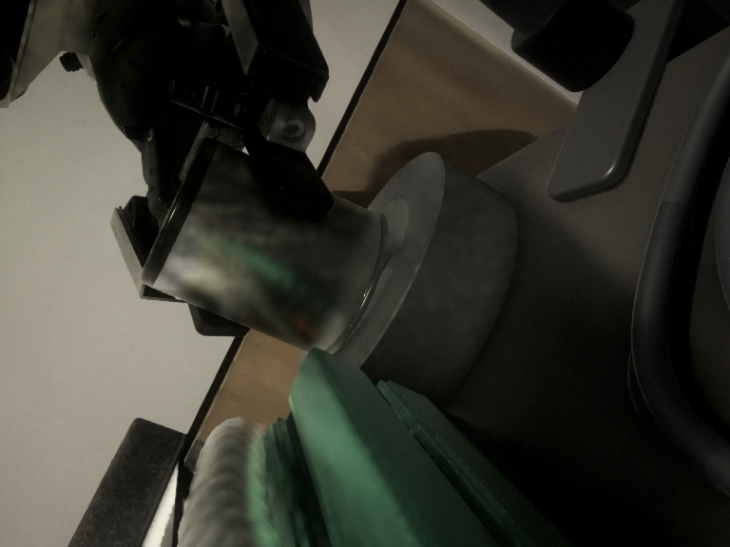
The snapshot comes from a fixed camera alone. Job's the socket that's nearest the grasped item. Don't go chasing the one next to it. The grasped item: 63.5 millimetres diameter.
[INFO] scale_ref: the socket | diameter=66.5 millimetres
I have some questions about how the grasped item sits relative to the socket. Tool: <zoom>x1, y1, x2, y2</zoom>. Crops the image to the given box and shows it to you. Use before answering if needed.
<zoom>120, 140, 470, 490</zoom>
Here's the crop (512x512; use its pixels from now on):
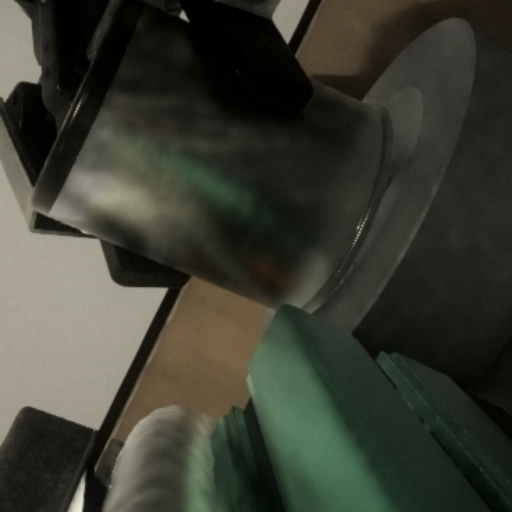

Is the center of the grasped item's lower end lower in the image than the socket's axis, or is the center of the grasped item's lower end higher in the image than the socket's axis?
lower

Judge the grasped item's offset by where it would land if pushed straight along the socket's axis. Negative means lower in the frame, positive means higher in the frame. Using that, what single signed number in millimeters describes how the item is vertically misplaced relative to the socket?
-7 mm

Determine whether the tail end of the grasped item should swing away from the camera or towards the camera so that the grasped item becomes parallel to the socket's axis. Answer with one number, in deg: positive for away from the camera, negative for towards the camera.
5.5

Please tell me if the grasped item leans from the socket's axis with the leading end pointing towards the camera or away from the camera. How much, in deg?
5.5° away

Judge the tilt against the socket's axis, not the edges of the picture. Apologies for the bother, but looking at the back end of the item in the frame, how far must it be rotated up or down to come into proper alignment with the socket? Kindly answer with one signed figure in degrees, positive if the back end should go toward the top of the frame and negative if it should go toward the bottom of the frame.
+2.6°

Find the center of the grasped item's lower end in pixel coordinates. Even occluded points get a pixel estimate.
(330, 210)

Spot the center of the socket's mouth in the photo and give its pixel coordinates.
(354, 195)

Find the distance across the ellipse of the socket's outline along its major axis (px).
248

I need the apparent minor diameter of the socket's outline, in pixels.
66

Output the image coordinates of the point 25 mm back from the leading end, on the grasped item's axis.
(247, 173)

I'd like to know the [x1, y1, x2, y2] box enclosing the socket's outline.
[294, 86, 422, 307]

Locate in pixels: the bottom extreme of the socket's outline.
(298, 304)

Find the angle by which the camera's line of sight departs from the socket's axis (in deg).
74.7

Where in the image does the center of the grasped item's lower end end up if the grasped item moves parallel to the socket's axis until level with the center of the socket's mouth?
(341, 216)
